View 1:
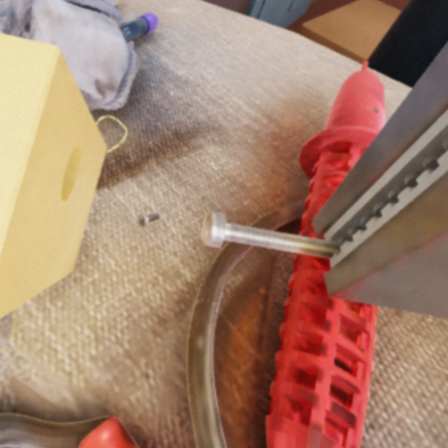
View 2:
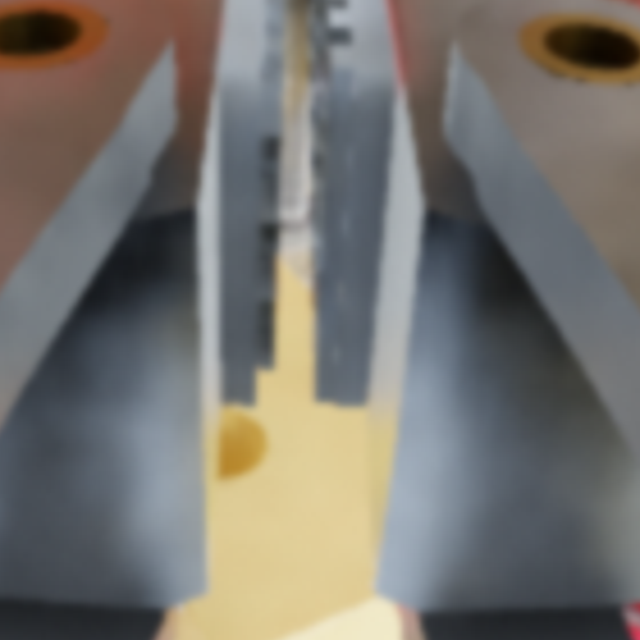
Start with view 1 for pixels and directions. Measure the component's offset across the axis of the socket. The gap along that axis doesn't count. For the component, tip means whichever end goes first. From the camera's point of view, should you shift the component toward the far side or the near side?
The far side
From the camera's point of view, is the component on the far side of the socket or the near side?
The near side
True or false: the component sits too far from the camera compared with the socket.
False
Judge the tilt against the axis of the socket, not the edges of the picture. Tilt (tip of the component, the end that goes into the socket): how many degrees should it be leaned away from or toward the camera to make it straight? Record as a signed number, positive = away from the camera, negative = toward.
3.2°
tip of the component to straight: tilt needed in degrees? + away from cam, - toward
+3.2°
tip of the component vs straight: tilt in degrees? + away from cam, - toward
-3.2°
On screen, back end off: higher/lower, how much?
Higher, 5.0°
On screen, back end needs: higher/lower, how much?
Lower, 5.0°
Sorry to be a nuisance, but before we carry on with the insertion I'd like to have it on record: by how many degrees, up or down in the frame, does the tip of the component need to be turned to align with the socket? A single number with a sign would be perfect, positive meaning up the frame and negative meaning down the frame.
+5.0°
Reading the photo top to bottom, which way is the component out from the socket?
Toward the bottom
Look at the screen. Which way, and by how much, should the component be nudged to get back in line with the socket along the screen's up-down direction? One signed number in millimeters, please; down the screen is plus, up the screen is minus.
-4 mm
